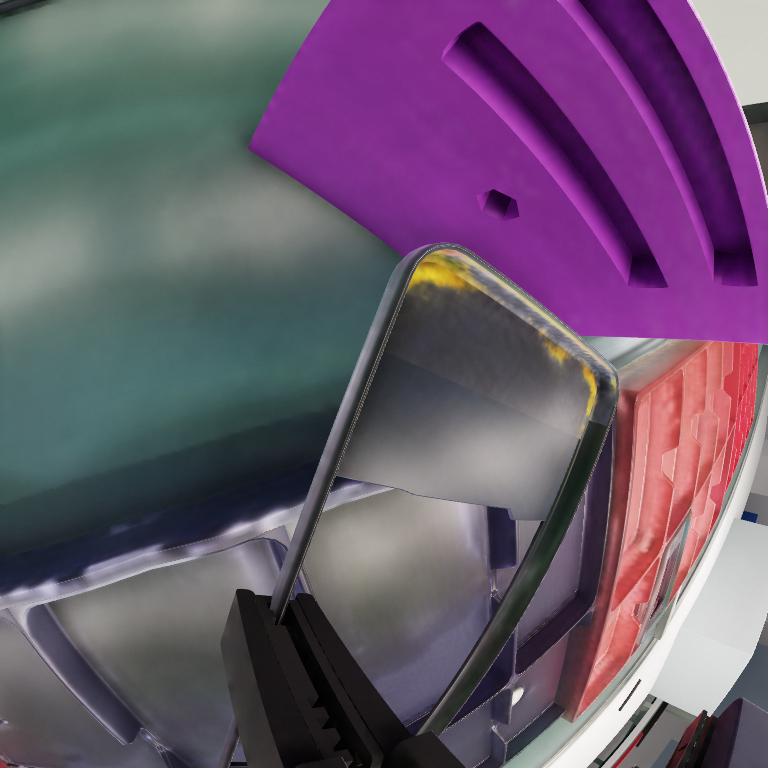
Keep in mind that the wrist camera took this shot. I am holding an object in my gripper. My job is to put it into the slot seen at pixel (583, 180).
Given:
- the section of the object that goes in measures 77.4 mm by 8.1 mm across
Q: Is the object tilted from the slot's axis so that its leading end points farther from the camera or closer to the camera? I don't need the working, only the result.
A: Closer
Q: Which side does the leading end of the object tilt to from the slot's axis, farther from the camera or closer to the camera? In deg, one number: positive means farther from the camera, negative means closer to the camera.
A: -10
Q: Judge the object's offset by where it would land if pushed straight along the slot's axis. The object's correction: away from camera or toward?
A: Toward the camera.
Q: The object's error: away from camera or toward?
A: Away from the camera.
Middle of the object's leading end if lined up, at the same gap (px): (557, 280)
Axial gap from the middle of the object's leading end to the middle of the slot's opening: 28.3 mm
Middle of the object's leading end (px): (548, 317)
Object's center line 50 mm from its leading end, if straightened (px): (462, 534)
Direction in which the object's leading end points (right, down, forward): [0.36, -0.93, -0.01]
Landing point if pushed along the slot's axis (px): (574, 224)
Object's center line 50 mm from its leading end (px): (468, 528)
